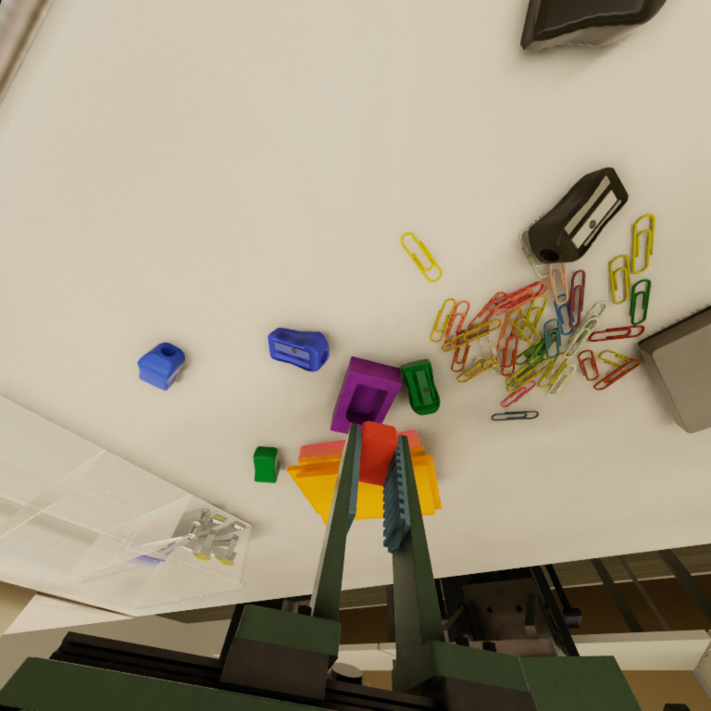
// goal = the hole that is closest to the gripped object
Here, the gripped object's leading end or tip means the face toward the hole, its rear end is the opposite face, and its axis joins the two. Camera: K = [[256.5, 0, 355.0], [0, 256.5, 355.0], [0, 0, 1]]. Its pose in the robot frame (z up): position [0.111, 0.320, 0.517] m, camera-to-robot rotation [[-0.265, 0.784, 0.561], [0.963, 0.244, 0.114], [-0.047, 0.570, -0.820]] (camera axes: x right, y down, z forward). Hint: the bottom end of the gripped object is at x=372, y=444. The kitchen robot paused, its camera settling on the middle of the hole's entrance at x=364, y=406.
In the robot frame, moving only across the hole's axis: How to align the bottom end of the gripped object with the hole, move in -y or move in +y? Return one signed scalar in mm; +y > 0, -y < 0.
-4.8
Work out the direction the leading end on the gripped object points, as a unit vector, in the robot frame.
[0.05, 0.04, -1.00]
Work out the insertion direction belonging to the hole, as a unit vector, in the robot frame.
[0.00, 0.00, -1.00]
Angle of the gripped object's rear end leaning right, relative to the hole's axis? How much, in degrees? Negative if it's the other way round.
-1
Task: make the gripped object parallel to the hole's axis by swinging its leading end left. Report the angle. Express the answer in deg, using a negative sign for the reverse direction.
1
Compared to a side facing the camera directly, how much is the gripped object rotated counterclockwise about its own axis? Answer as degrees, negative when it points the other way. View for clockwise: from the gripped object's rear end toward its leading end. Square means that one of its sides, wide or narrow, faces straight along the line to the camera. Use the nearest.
-14
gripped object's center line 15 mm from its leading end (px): x=372, y=467
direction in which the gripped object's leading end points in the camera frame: [0.07, -0.52, 0.85]
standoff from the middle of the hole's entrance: 29.1 mm
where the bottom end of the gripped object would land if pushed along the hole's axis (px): x=372, y=407
